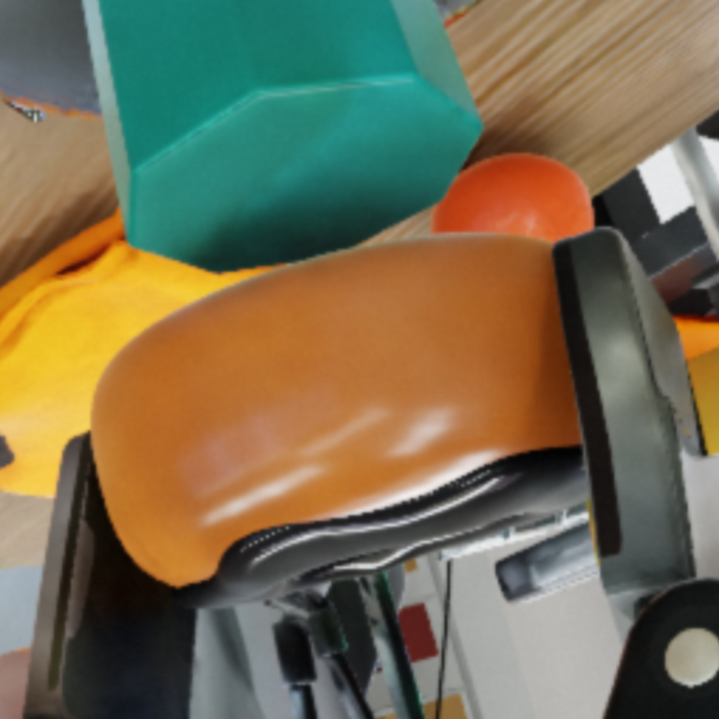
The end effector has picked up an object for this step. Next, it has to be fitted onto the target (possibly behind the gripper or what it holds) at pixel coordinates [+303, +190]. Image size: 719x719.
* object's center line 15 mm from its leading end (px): (366, 445)
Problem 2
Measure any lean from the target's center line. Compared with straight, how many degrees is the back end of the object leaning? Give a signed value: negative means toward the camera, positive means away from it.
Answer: +5°
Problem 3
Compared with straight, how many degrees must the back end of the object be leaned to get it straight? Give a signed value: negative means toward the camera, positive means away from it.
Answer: -5°
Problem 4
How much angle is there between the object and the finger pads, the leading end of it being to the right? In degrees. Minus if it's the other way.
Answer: 0
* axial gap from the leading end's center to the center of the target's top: 0.97 cm
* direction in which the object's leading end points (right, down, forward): [-0.24, -0.94, 0.25]
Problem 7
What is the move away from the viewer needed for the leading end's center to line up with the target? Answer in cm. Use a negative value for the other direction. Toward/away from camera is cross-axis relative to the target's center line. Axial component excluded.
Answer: -1.48
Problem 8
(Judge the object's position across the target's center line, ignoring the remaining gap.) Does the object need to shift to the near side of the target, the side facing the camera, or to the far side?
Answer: near
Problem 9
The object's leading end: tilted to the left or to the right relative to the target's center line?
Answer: right
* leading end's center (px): (334, 320)
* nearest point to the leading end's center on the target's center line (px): (326, 271)
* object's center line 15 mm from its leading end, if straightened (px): (369, 442)
